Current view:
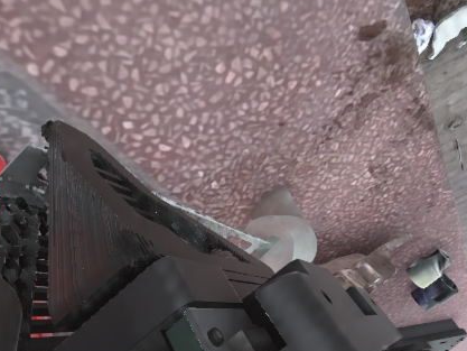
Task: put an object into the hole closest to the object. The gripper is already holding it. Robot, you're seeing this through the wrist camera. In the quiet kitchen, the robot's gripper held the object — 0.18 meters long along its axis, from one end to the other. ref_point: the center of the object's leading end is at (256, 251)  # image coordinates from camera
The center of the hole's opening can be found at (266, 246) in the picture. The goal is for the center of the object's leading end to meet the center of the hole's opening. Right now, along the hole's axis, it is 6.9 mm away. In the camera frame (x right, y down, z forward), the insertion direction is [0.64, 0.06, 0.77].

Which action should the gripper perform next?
Tilt the object's tail end 11 deg toward the bottom of the picture and 9 deg away from the viewer, pivoting on its leading end. Shift the object 2.4 mm toward the top of the picture and 3.8 mm toward the viewer. Then guide it straight in.
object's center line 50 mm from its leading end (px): (221, 238)
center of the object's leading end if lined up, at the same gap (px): (260, 247)
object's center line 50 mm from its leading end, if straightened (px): (210, 258)
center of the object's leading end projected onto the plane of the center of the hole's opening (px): (261, 250)
